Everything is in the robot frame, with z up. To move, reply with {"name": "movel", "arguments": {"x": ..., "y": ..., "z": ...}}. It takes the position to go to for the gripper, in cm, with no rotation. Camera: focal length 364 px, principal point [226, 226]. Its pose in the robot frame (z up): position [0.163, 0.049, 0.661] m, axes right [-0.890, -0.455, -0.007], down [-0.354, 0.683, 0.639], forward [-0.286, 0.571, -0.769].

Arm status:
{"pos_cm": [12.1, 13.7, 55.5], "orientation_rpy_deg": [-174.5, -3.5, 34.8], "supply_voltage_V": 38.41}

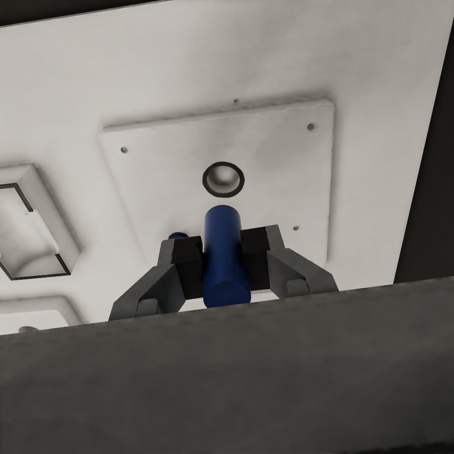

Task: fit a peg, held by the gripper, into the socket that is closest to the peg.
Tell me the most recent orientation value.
[-174.5, -3.5, 34.8]

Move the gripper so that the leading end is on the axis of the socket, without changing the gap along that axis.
{"name": "movel", "arguments": {"x": 12.1, "y": 13.7, "z": 55.5}}

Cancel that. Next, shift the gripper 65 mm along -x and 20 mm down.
{"name": "movel", "arguments": {"x": 5.6, "y": 13.7, "z": 53.5}}
